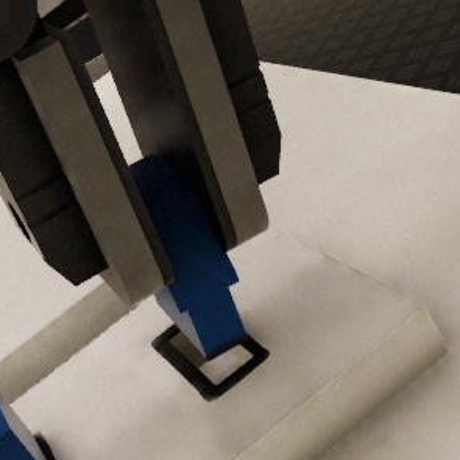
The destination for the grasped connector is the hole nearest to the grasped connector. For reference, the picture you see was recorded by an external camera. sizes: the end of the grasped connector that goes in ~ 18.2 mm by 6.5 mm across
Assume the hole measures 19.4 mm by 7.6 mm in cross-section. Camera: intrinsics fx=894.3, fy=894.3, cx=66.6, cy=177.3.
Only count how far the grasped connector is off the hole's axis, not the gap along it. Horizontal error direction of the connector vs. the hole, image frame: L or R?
R
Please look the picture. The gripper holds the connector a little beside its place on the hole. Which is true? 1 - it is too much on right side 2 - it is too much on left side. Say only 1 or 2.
1
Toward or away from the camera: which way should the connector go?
Away from the camera
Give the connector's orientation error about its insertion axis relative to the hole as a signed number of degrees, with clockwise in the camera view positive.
2°
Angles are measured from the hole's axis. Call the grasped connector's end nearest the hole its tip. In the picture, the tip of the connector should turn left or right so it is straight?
right
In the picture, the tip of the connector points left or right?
left
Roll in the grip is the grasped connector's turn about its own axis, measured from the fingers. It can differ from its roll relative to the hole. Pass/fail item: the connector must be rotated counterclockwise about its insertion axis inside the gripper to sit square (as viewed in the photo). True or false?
True
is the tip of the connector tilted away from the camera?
yes
